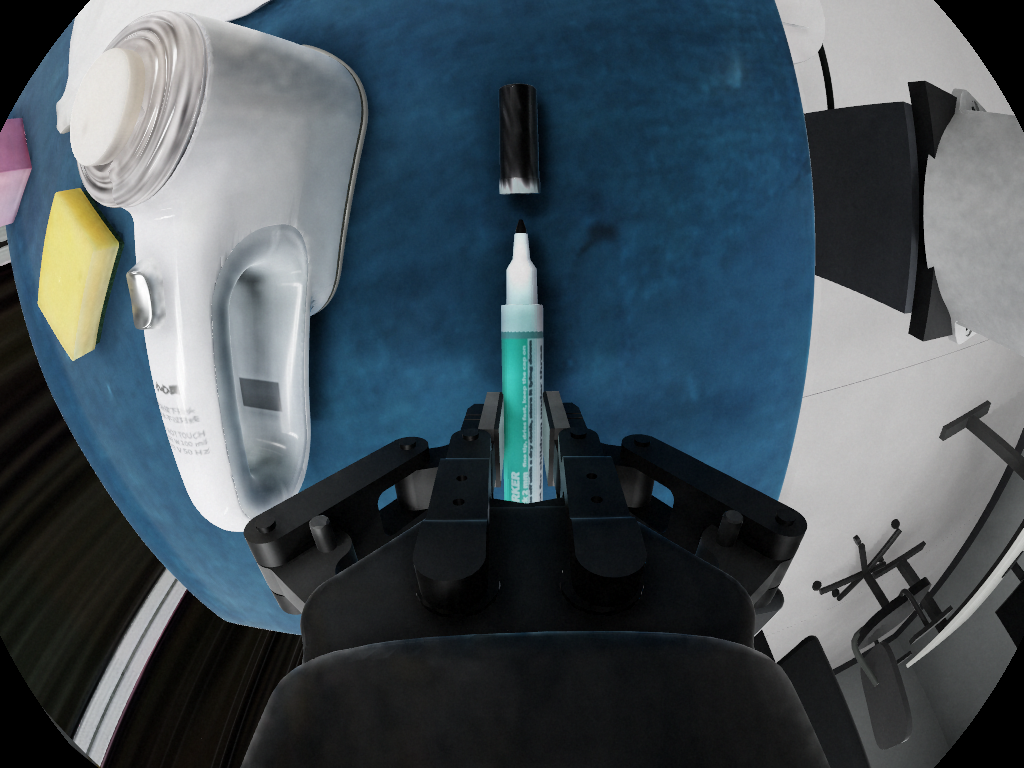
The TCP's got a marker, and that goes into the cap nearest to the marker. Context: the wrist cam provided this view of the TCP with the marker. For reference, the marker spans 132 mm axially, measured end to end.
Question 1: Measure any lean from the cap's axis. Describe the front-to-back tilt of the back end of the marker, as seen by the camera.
Leaning toward the camera
